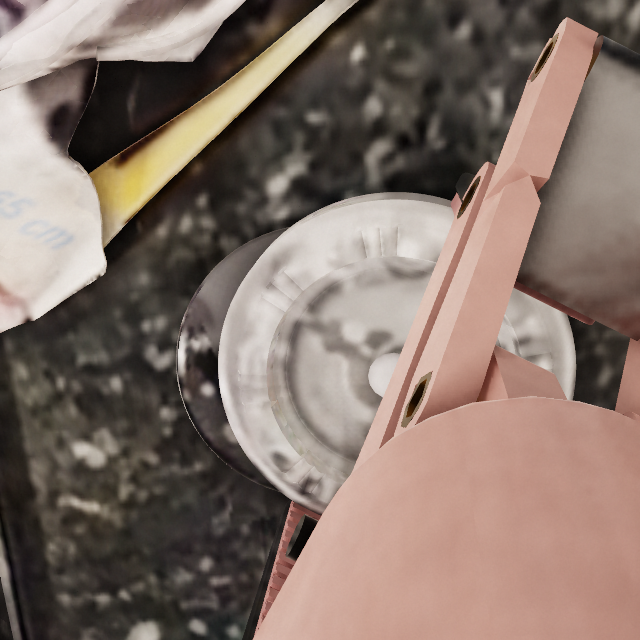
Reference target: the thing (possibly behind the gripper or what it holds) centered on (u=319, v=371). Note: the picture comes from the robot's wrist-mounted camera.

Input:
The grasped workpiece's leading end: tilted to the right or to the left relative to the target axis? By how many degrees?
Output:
Right, 4°
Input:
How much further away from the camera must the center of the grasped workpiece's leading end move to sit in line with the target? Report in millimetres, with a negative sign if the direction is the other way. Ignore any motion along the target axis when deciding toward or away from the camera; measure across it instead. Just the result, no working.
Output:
3.8
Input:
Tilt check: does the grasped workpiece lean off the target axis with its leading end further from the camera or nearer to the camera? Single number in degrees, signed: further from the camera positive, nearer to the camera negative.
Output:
-1
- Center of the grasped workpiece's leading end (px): [393, 359]
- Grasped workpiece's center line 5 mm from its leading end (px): [393, 366]
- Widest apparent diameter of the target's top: 286 px
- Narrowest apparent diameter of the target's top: 269 px
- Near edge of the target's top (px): [309, 228]
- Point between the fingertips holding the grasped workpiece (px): [406, 358]
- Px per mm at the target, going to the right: 4.2
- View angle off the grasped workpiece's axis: 20°
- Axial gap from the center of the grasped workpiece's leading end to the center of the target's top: 4.6 mm
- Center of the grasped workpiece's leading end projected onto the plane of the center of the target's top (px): [392, 353]
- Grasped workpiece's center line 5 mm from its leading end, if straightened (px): [394, 366]
